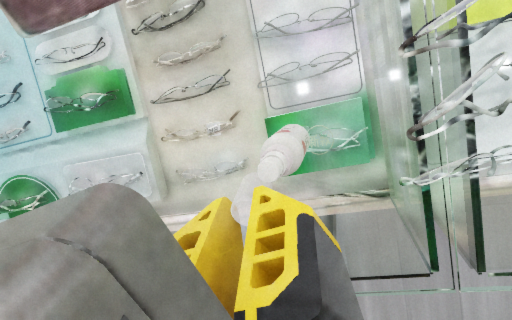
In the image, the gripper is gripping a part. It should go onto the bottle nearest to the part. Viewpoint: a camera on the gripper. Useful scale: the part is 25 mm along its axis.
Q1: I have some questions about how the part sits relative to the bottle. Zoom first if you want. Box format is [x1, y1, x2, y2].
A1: [230, 120, 330, 220]
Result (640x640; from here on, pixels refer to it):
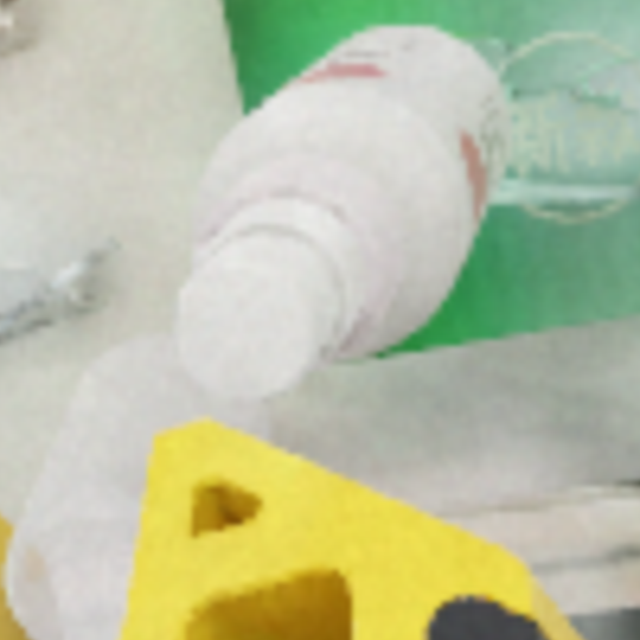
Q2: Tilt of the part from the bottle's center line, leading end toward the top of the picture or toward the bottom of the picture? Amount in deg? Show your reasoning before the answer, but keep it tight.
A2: Leading end at (170, 424)
20 mm back along its center line: (122, 560)
If it were straight, that would be at (106, 504)
The difference has a component of 57.2 px toward the bottom of the picture
At about 13.03 px/mm, that's 57.2 / 13.03 = 4.4 mm
Its tail end leans asin(4.4 / 20) = 13° that way, so its leading end points toward the top of the picture
Answer: Up, 13°
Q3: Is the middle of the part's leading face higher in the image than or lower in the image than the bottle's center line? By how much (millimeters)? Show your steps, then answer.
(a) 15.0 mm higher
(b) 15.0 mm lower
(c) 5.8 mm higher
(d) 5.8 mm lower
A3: Leading end at (170, 424), bottle at (242, 334)
Gap along the axis ≈ 8.0 mm
Pushed straight on, it lands at (192, 397)
Its miss has a component of 65.7 px toward the bottom of the picture
Scale that way ≈ 11.39 px/mm
Offset = 65.7 / 11.39 = 5.8 mm
Answer: d
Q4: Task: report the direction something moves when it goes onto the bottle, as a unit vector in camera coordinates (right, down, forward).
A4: [0.23, -0.21, 0.95]
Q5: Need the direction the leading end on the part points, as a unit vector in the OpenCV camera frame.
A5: [0.18, -0.42, 0.89]
